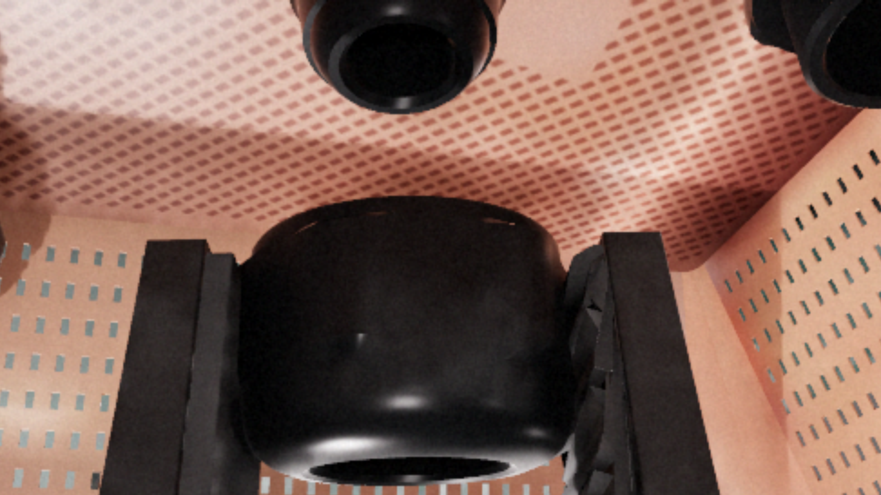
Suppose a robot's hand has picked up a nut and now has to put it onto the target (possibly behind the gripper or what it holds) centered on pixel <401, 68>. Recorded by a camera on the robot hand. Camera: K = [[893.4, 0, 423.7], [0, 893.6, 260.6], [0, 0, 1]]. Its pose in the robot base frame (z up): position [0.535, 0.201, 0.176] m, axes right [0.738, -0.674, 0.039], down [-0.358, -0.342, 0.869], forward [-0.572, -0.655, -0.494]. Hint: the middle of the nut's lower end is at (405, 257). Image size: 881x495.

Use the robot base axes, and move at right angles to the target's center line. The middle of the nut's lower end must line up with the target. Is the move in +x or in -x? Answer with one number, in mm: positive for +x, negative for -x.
+2.5

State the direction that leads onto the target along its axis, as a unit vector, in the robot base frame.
[0.00, 0.00, -1.00]

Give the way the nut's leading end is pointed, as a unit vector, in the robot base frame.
[0.11, 0.11, -0.99]

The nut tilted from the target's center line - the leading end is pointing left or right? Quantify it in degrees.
right, 1°

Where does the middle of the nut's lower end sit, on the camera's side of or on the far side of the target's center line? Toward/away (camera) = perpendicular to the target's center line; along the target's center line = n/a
far side

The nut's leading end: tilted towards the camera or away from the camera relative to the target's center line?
towards

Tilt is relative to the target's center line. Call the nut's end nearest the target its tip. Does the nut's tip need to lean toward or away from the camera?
It needs to lean away from the camera.
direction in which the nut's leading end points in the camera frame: [-0.03, -0.94, 0.35]
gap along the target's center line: 28.1 mm
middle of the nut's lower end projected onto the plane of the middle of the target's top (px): (400, 85)
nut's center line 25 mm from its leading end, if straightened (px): (412, 451)
